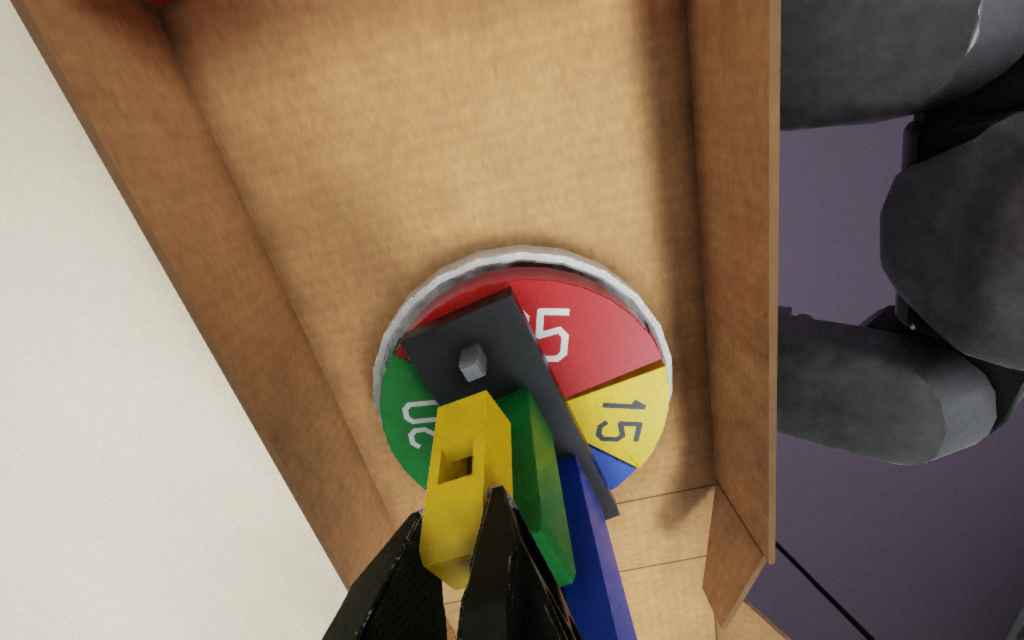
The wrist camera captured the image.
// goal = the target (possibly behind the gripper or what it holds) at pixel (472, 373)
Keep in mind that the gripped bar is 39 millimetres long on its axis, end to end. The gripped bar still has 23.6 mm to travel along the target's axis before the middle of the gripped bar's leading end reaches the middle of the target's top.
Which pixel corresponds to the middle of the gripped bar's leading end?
[474, 414]

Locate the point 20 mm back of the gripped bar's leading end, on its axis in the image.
[471, 484]

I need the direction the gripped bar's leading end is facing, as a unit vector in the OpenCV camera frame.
[-0.02, -0.61, 0.80]

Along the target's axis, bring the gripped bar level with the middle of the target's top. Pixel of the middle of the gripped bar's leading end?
[478, 368]

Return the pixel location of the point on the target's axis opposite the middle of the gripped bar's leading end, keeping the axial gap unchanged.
[467, 420]

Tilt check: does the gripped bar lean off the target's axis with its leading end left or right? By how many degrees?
1 deg left

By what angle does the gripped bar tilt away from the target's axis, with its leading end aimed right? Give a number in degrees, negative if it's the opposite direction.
-1

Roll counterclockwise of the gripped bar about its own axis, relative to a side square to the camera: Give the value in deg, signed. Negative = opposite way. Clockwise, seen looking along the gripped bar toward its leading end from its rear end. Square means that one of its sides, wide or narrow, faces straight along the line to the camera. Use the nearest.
30

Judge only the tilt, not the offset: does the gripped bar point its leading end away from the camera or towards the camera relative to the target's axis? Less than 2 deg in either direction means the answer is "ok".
towards

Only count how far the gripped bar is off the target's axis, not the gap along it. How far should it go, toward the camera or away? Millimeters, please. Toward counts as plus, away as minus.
-1.8 mm
